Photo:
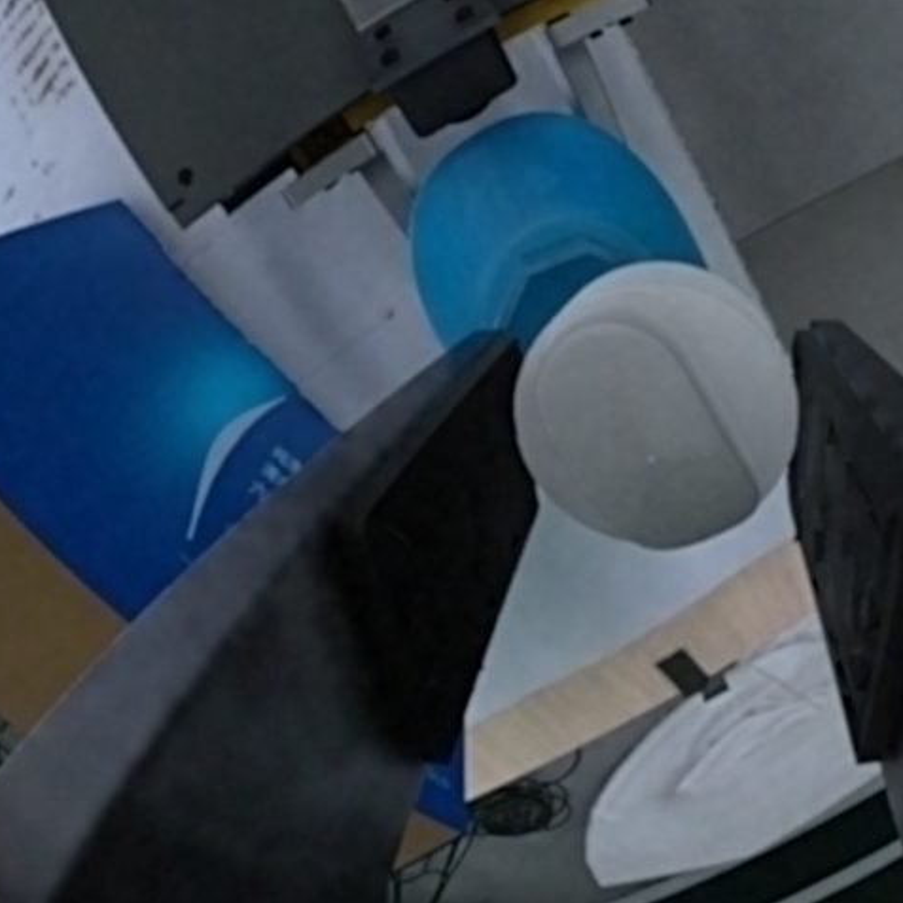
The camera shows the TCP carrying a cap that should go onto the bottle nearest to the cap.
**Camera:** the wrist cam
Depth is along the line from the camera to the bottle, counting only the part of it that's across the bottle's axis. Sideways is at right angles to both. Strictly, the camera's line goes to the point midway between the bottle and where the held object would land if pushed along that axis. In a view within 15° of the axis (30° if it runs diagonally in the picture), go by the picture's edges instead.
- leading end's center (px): [660, 379]
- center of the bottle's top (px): [584, 332]
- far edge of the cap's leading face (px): [707, 474]
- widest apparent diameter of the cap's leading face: 233 px
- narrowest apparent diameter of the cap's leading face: 220 px
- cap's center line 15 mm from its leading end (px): [655, 422]
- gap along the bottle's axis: 0.0135 m
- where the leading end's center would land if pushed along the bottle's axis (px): [641, 349]
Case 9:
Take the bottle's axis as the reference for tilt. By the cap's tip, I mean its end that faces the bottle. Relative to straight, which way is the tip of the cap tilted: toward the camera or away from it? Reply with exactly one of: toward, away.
away
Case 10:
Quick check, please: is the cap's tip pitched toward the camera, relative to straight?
No
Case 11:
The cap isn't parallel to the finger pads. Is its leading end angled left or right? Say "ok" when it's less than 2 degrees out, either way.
ok
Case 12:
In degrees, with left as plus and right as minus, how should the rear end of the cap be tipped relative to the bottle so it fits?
-13°
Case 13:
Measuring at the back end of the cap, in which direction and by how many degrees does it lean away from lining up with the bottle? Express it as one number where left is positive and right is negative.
+13°
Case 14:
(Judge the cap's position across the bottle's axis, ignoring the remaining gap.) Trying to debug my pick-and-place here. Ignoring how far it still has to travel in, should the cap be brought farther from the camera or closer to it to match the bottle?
Closer
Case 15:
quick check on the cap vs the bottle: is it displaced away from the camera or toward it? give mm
away from the camera, 6.7 mm
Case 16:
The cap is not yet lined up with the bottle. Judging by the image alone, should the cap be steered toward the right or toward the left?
Toward the left
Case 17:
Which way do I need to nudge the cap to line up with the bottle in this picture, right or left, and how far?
Left, 6.2 mm
